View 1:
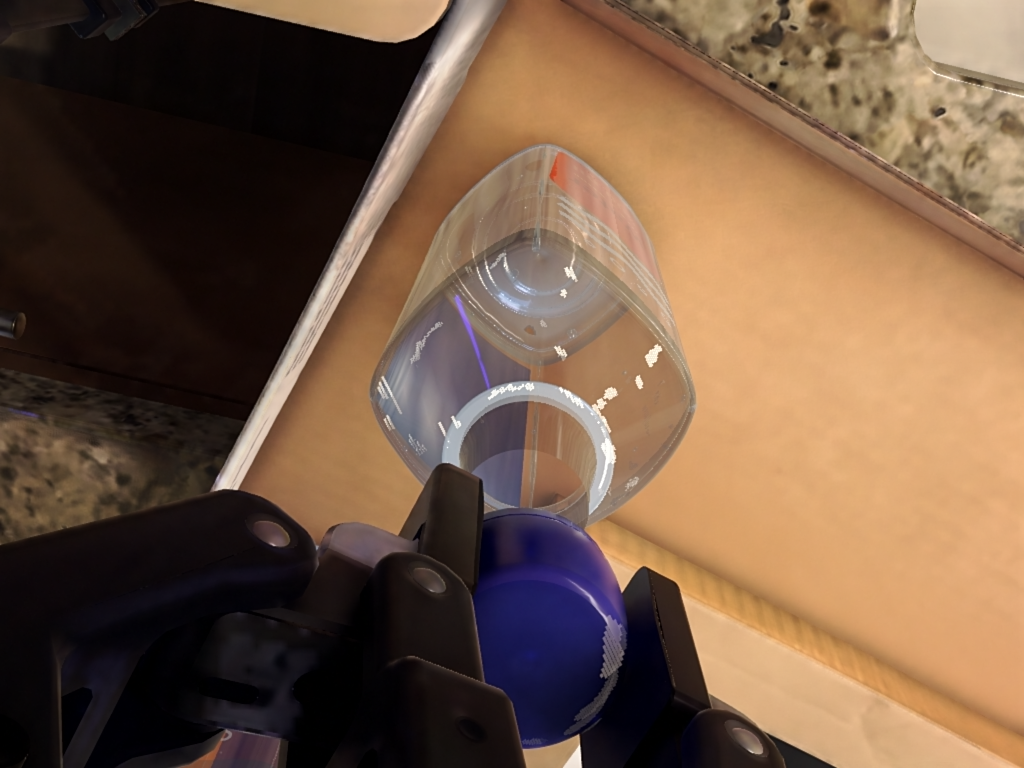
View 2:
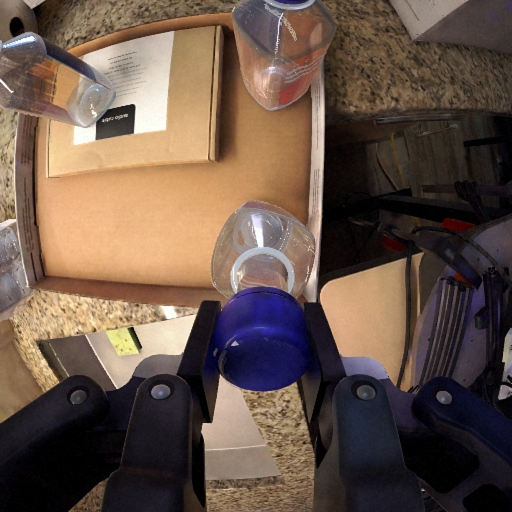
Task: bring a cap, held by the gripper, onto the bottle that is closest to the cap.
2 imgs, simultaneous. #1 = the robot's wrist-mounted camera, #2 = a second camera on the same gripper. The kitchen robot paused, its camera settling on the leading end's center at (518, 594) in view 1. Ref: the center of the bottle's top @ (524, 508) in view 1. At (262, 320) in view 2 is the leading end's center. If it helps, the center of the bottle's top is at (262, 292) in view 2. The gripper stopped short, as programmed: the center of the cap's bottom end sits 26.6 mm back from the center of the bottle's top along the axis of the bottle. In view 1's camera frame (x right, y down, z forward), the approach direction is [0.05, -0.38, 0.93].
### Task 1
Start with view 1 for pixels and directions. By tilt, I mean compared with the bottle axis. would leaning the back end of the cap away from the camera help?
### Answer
yes

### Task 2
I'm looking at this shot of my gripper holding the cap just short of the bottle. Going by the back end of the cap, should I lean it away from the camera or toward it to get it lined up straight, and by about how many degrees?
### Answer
Away from the camera, 8°

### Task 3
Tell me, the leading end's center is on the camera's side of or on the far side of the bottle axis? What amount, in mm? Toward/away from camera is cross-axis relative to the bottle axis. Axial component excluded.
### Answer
far side, 1 mm

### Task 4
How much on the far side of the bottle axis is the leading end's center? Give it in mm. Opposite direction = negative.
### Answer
1

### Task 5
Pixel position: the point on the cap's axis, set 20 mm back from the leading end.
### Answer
(525, 657)

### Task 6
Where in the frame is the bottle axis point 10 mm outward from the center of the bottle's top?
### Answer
(522, 537)

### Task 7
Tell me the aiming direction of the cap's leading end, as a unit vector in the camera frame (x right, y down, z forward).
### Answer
[-0.04, -0.24, 0.97]

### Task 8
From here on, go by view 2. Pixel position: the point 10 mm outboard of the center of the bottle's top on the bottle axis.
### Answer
(262, 301)

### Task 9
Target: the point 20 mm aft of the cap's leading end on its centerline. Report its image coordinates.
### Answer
(261, 362)

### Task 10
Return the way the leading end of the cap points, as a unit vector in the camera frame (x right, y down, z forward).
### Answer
[0.03, -0.41, 0.91]

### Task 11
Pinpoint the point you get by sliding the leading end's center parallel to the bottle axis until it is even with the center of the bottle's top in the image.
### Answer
(262, 291)

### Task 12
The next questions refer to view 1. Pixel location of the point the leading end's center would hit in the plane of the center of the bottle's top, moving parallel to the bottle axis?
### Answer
(524, 511)
